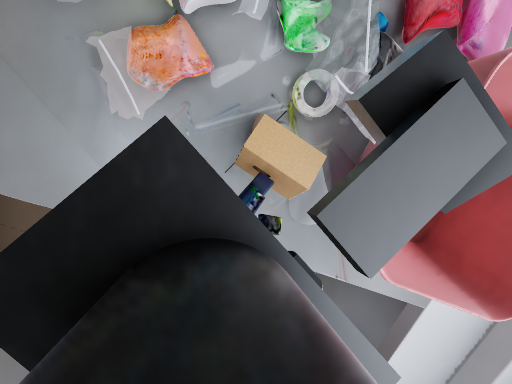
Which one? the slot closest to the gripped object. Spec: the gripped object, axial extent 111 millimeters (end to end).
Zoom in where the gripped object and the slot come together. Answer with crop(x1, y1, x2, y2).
crop(220, 140, 320, 240)
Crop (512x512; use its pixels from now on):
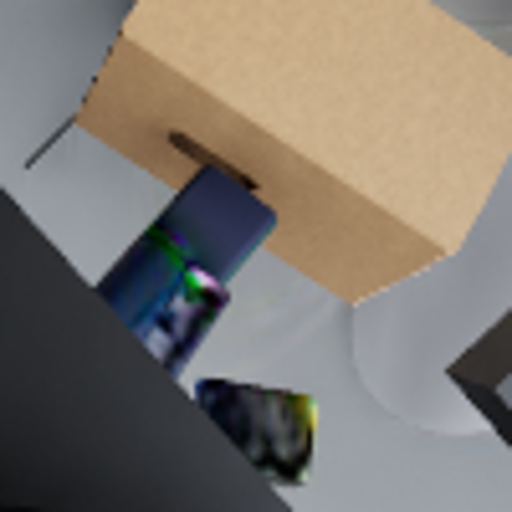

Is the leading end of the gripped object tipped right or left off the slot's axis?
Right

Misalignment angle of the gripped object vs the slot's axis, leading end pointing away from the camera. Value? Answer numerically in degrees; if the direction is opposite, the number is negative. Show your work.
If it were straight, the gripped object would be seen about 68° from end-on
It's seen about 58° from end-on
Its back end leans 68 - 58 = 10° closer to the camera, so its leading end points farther from the camera
Answer: 10

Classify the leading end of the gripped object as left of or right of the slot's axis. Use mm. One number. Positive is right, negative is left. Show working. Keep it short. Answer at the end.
Leading end at (242,193), slot at (213,163)
Gap along the axis ≈ 2.5 mm
Pushed straight in, it lands at (250,180)
Its miss has a component of 40.9 px right
Scale that way ≈ 6.7 px/mm
Offset = 40.9 / 6.7 = 6.1 mm
Answer: 6.1

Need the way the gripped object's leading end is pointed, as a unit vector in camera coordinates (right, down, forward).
[0.59, -0.66, 0.47]

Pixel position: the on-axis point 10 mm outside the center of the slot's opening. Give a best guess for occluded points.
(180,216)

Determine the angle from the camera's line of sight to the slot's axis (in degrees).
68°

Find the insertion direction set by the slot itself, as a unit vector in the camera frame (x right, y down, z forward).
[0.49, -0.81, 0.31]
